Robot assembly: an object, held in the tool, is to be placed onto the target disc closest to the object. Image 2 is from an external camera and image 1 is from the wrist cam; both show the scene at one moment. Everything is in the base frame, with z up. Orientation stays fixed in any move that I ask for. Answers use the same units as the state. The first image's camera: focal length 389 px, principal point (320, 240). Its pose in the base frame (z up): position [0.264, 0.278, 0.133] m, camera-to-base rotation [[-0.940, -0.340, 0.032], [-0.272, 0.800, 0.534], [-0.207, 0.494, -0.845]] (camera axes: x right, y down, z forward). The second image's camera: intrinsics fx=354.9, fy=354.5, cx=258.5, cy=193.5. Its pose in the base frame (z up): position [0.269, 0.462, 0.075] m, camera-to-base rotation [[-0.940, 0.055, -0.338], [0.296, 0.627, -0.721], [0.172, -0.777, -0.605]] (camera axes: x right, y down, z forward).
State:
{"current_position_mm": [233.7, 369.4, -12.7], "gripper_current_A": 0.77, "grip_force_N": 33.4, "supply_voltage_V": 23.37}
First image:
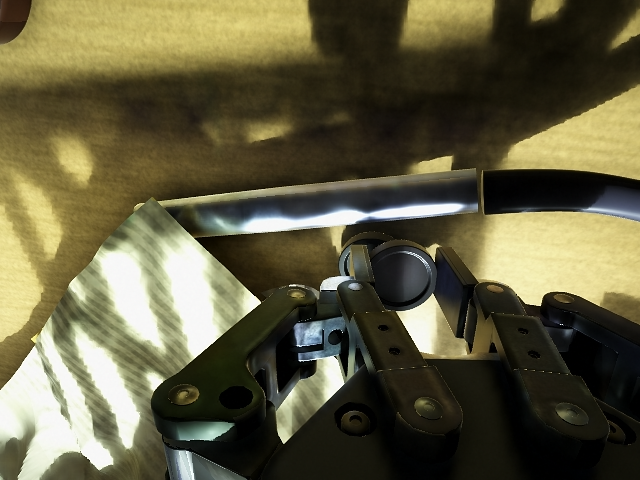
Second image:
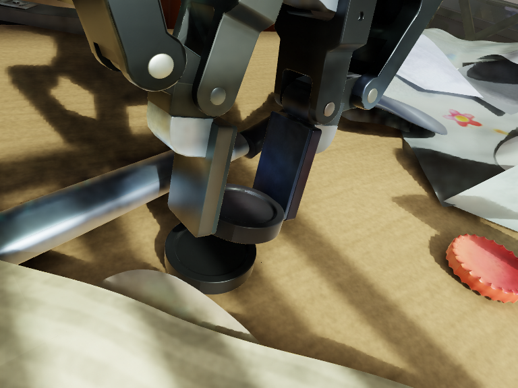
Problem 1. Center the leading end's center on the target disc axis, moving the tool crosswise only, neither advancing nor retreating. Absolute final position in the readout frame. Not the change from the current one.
[243.9, 375.7, -12.7]

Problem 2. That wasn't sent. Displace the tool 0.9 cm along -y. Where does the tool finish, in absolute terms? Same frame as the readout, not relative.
[233.7, 360.4, -12.7]

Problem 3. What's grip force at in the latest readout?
33.4 N
